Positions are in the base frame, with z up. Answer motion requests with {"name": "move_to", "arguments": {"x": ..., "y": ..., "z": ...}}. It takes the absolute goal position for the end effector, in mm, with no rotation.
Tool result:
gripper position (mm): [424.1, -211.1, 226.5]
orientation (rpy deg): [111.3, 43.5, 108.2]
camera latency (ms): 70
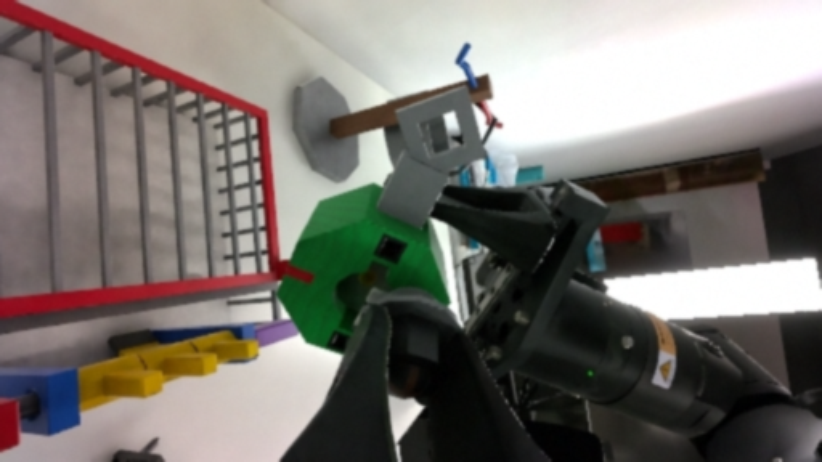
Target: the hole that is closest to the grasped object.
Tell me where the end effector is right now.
[424.1, -211.1, 226.5]
